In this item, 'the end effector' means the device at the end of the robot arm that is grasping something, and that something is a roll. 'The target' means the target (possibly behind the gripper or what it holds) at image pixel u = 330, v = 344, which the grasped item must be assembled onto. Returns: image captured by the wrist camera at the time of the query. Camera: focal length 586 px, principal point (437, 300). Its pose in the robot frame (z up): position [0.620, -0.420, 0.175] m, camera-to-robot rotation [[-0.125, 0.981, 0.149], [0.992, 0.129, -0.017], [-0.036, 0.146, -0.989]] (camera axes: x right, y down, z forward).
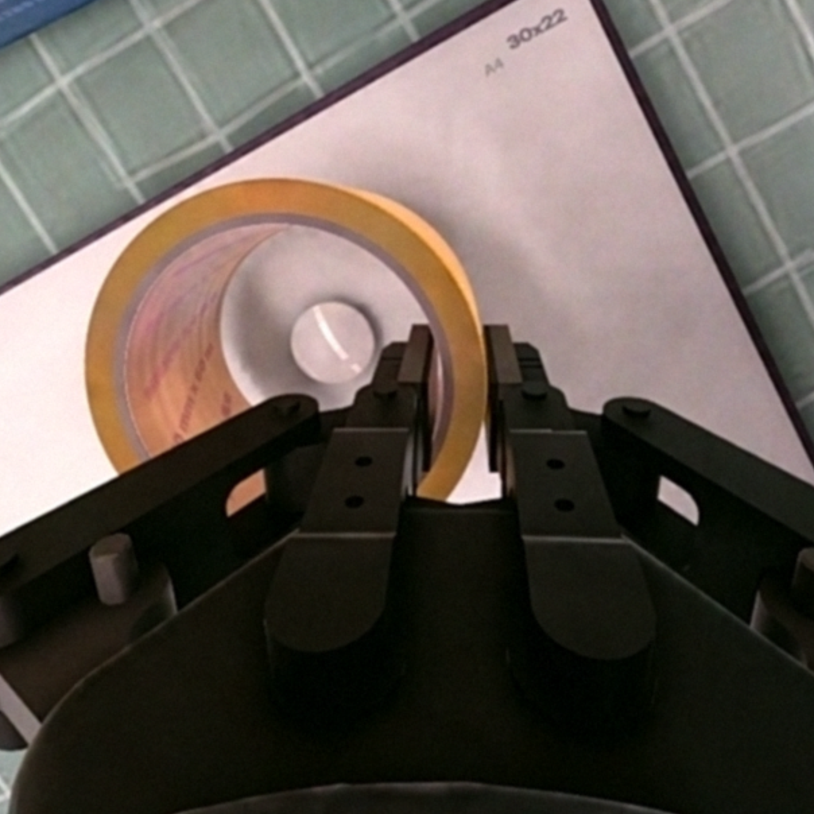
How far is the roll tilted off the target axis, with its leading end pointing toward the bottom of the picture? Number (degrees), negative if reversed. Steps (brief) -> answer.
Leading end at (333, 334)
50 mm back along its center line: (289, 378)
If it were straight, that would be at (289, 376)
The difference has a component of 2.1 px toward the bottom of the picture
At about 4.0 px/mm, that's 2.1 / 4.0 = 0.5 mm
Its tail end leans asin(0.5 / 50) = 1° that way, so its leading end points toward the top of the picture
Final answer: -1

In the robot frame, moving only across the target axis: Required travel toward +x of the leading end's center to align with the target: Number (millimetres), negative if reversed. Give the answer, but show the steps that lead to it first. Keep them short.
Move to the right ≈ -3.4 mm, along [-0.13, 0.99, 0.00]
Move toward the bottom of the picture ≈ 5.7 mm, along [0.99, 0.13, 0.00]
x: -3.4 × -0.13 + 5.7 × 0.99 = 6.1 mm
Final answer: 6.1

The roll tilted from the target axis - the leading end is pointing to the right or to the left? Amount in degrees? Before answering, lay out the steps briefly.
Leading end at (333, 334)
50 mm back along its center line: (289, 378)
If it were straight, that would be at (289, 376)
The difference has a component of 0.1 px to the right
At about 4.08 px/mm, that's 0.1 / 4.08 = 0.0 mm
Its tail end leans asin(0.0 / 50) = 0° that way
Final answer: 0°

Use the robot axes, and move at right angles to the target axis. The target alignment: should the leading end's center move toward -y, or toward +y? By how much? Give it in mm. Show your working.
Move to the right ≈ -3.4 mm, along [-0.13, 0.99, 0.00]
Move toward the bottom of the picture ≈ 5.7 mm, along [0.99, 0.13, 0.00]
y: -3.4 × 0.99 + 5.7 × 0.13 = -2.6 mm
Final answer: -y, 2.6 mm

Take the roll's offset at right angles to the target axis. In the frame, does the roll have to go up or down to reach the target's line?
It has to go down in the frame.

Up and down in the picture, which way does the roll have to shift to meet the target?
Down

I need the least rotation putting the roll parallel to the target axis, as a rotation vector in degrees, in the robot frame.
[0, -1, 0]

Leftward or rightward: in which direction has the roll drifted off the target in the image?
Rightward

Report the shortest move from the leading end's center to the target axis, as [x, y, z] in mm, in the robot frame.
[6.1, -2.7, 0.0]

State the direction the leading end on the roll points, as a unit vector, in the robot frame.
[-0.01, 0.00, -1.00]

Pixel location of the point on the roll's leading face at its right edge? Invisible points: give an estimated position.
(479, 335)

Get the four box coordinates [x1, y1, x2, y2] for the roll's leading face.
[190, 186, 479, 471]

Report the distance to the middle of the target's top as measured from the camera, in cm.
20.6 cm

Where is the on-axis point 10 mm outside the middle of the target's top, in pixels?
(323, 351)

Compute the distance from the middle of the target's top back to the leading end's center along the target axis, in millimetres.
9.8 mm

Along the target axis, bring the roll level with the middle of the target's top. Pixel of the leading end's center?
(339, 328)

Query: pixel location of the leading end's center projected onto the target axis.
(323, 351)
